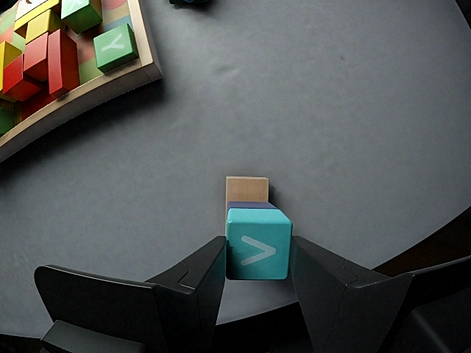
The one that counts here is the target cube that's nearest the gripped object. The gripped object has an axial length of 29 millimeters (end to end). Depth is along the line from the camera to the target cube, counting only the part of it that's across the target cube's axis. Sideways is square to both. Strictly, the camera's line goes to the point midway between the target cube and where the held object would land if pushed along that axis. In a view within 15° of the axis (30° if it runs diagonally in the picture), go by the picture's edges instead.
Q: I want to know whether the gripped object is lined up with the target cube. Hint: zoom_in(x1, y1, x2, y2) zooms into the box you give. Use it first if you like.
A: zoom_in(210, 170, 310, 270)
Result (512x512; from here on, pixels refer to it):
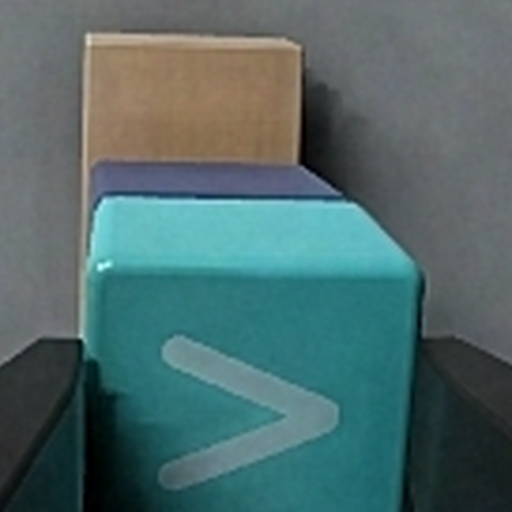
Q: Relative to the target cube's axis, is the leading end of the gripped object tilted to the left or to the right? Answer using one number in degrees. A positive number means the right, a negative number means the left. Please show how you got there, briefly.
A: Leading end at (226, 327)
20 mm back along its center line: (242, 387)
If it were straight, that would be at (252, 382)
The difference has a component of 11.7 px to the left
At about 10.72 px/mm, that's 11.7 / 10.72 = 1.1 mm
Its tail end leans asin(1.1 / 20) = 3° that way, so its leading end points to the right
Answer: 3
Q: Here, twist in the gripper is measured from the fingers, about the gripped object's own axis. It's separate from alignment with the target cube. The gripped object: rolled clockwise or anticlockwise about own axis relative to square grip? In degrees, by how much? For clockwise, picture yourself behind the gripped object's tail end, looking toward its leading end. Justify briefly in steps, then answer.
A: Across its leading end, its midline runs from (92, 324) to (357, 328)
Square in the fingers, that would run from (92, 326) to (357, 326)
So it's rolled about 1° clockwise
Answer: 1 deg clockwise
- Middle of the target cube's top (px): (222, 323)
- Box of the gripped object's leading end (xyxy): [89, 193, 365, 450]
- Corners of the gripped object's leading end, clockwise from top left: (95, 193), (365, 199), (348, 450), (89, 447)
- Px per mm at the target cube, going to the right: 9.0
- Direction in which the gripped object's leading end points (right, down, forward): [0.00, -0.05, 1.00]
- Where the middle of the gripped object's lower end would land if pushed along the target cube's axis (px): (222, 320)
